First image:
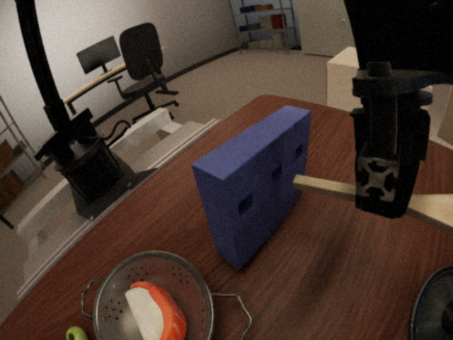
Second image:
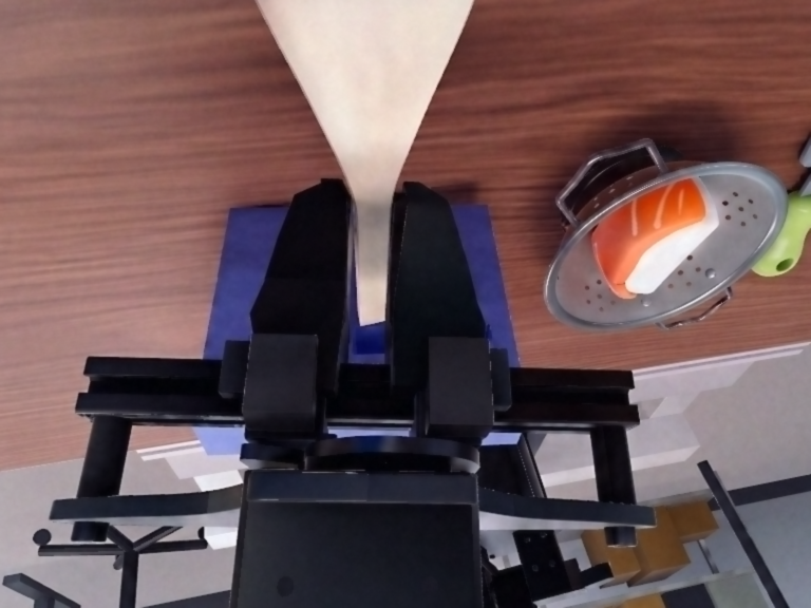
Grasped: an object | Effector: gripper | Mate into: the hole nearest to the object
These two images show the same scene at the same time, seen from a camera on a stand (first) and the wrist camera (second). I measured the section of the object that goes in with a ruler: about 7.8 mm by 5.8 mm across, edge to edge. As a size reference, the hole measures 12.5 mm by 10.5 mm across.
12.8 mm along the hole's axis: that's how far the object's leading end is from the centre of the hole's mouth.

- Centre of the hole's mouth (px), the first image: (277, 174)
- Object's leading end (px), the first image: (294, 181)
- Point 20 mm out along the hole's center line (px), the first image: (304, 185)
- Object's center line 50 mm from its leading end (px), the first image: (374, 195)
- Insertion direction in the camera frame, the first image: [-0.73, -0.33, 0.60]
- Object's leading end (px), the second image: (371, 316)
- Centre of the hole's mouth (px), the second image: (371, 340)
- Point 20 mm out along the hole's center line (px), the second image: (370, 301)
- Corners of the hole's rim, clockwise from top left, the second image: (351, 327), (390, 326), (391, 353), (351, 354)
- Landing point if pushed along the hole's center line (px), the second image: (371, 340)
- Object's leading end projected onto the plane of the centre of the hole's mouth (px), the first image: (276, 174)
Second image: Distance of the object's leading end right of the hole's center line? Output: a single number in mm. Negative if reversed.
0
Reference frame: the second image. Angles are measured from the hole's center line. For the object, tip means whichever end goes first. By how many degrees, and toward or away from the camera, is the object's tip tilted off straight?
14 degrees, away from the camera.
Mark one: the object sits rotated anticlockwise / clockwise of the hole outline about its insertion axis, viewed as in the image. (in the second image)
anticlockwise
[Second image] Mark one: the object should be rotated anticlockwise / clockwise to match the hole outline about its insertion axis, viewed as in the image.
clockwise
